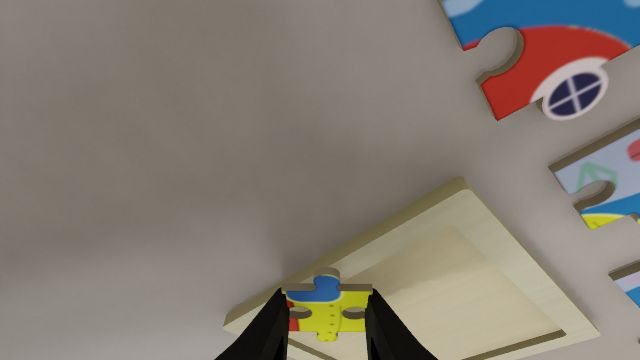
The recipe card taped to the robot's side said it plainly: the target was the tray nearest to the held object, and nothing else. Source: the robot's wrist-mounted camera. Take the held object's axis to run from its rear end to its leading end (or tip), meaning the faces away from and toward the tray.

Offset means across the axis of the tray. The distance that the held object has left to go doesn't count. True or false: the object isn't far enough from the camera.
True
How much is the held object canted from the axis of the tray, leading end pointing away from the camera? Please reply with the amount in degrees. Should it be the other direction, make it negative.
-1.3
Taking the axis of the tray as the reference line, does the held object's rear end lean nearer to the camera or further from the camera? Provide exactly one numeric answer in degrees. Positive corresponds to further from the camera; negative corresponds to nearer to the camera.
+1.3
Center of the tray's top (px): (408, 325)
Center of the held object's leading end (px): (327, 305)
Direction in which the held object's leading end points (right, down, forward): [0.02, -0.64, 0.76]
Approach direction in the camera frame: [0.02, -0.63, 0.78]
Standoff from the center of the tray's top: 3.8 mm
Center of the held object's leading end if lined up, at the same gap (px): (410, 335)
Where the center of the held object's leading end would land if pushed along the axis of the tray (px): (327, 295)
